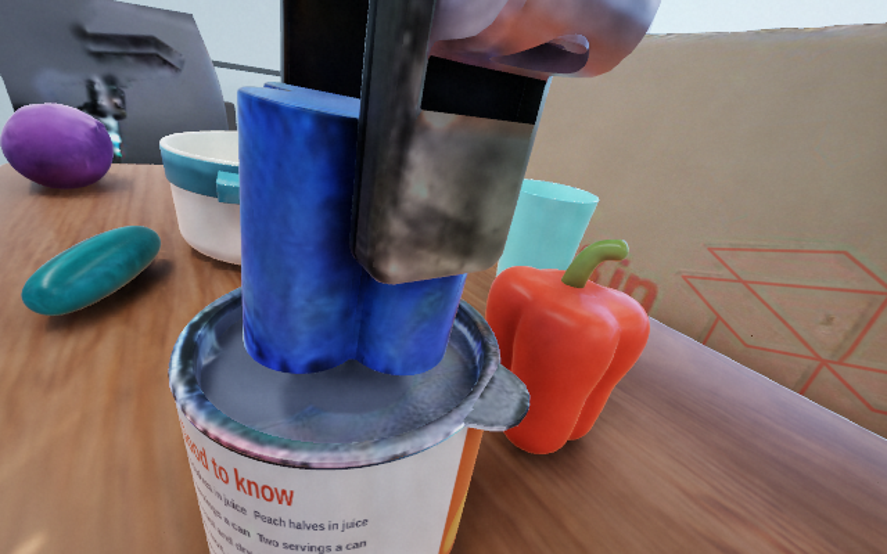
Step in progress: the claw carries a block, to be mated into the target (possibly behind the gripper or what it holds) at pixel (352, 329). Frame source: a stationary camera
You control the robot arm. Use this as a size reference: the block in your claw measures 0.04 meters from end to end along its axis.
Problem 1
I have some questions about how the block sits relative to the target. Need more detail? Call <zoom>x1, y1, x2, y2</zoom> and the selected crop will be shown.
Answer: <zoom>0, 74, 480, 554</zoom>
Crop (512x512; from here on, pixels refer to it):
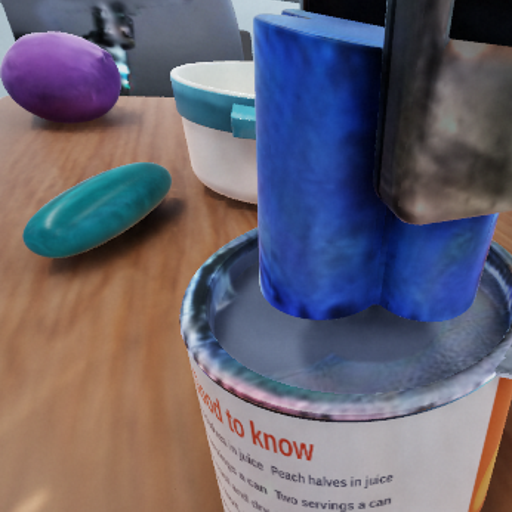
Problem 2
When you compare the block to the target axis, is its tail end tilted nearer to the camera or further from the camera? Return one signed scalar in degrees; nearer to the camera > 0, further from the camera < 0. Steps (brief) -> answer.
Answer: Bottom at (375, 256)
10 mm back along its center line: (381, 211)
If it were straight, that would be at (377, 210)
The difference has a component of 0.9 px nearer to the camera
At about 2.34 px/mm, that's 0.9 / 2.34 = 0.4 mm
Its tail end leans asin(0.4 / 10) = 2° that way, so its bottom points further from the camera
So: 2
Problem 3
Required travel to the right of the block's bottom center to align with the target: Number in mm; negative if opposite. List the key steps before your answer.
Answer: Bottom at (375, 256), target at (376, 272)
Gap along the axis ≈ 4.1 mm
Pushed straight in, it lands at (374, 273)
Its miss has a component of 1.6 px to the left
Scale that way ≈ 5.11 px/mm
Offset = 1.6 / 5.11 = 0.3 mm
So: 0.3
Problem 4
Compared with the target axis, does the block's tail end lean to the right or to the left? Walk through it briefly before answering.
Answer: Bottom at (375, 256)
10 mm back along its center line: (381, 211)
If it were straight, that would be at (377, 210)
The difference has a component of 4.2 px to the right
At about 5.54 px/mm, that's 4.2 / 5.54 = 0.8 mm
Its tail end leans asin(0.8 / 10) = 5° that way, so its bottom points to the left
So: right
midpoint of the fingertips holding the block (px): (397, 158)
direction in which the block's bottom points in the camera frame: [-0.22, 0.87, 0.44]
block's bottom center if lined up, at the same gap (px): (377, 255)
